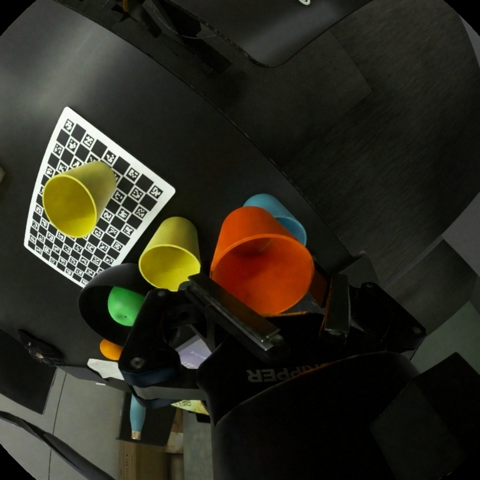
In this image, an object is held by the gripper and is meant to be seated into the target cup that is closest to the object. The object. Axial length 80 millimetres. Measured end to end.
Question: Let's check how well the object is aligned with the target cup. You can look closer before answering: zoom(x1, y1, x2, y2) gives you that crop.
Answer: zoom(100, 90, 340, 330)
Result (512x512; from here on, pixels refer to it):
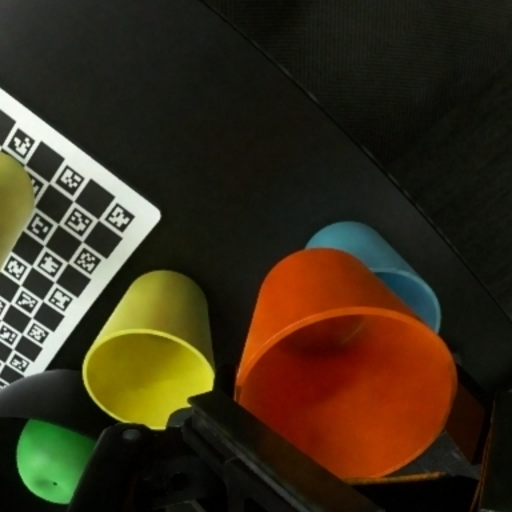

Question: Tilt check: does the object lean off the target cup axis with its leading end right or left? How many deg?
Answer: 2° left

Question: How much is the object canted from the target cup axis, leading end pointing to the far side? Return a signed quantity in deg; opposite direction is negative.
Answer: 7

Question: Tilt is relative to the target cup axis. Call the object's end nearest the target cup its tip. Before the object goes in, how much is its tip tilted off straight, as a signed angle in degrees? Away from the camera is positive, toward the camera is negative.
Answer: +7°

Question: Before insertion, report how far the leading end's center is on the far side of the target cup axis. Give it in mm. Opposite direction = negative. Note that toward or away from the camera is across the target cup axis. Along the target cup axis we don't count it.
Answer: -32

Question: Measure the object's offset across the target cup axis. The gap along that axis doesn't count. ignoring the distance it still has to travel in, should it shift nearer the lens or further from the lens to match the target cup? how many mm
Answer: further from the lens, 32 mm

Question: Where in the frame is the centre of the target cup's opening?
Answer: (371, 332)

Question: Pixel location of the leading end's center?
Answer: (318, 302)

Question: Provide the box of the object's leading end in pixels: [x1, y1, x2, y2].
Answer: [258, 246, 376, 352]

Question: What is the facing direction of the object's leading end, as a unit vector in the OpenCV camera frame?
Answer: [-0.09, -0.48, 0.87]

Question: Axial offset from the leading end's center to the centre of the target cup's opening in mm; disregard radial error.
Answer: 5 mm

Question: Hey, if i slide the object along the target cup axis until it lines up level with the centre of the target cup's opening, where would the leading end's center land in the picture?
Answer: (317, 296)

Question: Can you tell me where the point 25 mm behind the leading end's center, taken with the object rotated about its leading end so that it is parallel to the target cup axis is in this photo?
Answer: (326, 334)

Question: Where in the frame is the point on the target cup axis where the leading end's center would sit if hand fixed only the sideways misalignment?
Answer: (374, 338)
